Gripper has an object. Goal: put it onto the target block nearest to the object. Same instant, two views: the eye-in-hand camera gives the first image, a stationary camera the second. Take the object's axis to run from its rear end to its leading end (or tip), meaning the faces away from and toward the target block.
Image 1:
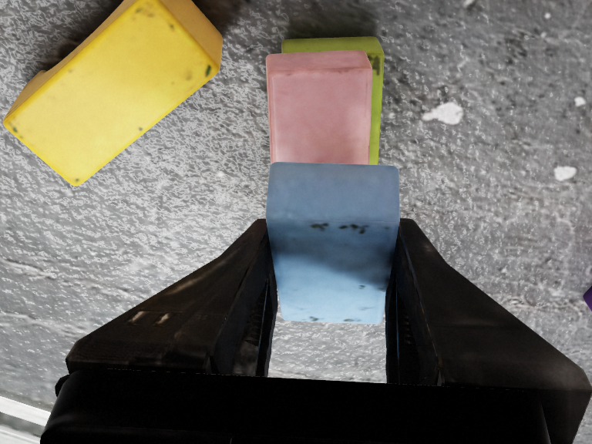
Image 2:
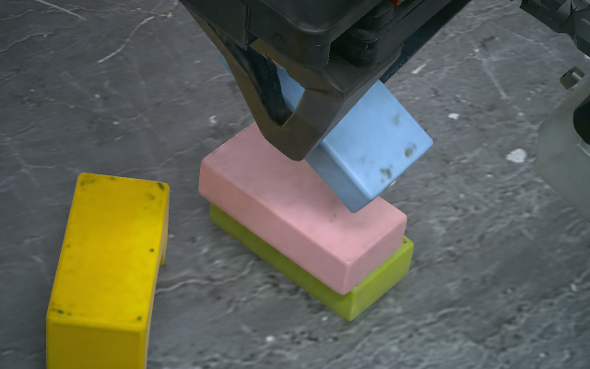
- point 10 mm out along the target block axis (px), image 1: (324, 183)
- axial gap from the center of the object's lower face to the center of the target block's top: 33 mm
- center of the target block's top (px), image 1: (321, 166)
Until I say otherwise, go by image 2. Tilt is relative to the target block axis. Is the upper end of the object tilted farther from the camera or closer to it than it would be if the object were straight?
closer
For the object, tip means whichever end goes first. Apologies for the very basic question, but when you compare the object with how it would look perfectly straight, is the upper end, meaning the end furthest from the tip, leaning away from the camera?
No
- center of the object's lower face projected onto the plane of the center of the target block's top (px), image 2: (303, 186)
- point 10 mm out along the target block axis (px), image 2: (307, 164)
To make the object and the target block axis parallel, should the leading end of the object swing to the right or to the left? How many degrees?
18° right
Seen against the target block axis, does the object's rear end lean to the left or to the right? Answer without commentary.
right
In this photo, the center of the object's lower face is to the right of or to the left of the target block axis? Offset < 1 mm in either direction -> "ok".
ok
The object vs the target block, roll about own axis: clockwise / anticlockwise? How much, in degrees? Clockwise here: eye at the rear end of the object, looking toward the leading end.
1° anticlockwise
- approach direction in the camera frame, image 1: [-0.07, -0.55, 0.83]
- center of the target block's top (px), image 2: (303, 186)
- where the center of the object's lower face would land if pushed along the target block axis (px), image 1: (321, 165)
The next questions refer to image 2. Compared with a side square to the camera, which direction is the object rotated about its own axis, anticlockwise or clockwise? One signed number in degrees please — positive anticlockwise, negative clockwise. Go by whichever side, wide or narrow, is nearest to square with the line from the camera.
-3
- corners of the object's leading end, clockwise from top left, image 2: (213, 57), (280, 4), (415, 159), (352, 217)
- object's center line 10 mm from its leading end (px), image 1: (332, 261)
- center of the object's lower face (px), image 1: (333, 226)
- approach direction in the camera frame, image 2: [-0.11, 0.70, 0.71]
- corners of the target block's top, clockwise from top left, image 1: (266, 71), (374, 66), (367, 246), (275, 251)
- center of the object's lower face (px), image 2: (315, 109)
